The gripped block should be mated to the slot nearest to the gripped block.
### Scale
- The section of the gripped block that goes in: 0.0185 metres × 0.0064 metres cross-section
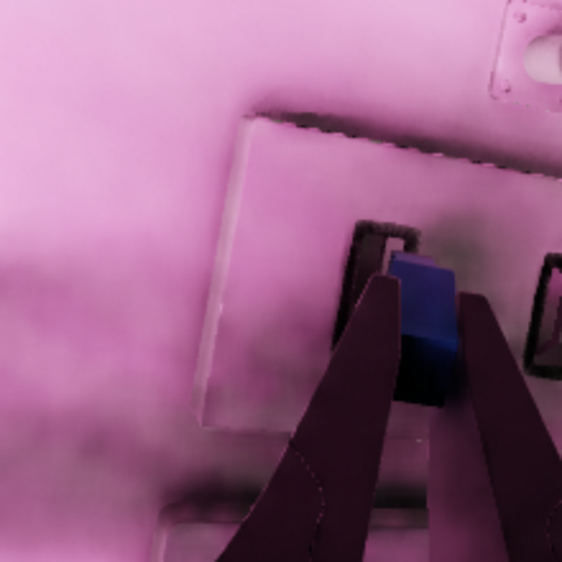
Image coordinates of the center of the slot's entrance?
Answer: (374, 293)

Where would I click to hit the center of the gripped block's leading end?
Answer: (399, 308)

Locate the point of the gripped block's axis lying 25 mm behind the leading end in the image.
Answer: (418, 366)

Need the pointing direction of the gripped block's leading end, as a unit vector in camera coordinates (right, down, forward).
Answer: [-0.22, -0.32, 0.92]

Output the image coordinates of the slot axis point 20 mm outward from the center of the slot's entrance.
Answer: (418, 320)

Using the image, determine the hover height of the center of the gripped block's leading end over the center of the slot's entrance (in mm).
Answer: 11 mm

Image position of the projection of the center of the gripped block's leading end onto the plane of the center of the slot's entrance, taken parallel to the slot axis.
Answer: (376, 293)

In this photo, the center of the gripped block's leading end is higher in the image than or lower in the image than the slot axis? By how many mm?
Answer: 0 mm

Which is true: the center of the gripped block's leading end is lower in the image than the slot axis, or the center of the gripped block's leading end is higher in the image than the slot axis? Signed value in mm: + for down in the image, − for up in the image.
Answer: 0

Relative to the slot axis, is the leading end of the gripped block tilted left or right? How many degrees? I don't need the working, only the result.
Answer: right, 14°

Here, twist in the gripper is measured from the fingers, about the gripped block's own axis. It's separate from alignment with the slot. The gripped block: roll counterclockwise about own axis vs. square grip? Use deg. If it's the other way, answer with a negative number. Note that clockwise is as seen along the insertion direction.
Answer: 0

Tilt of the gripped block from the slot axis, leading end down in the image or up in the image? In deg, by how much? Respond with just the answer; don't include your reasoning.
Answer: up, 5°

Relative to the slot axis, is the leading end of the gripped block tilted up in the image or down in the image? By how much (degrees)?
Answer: up, 5°
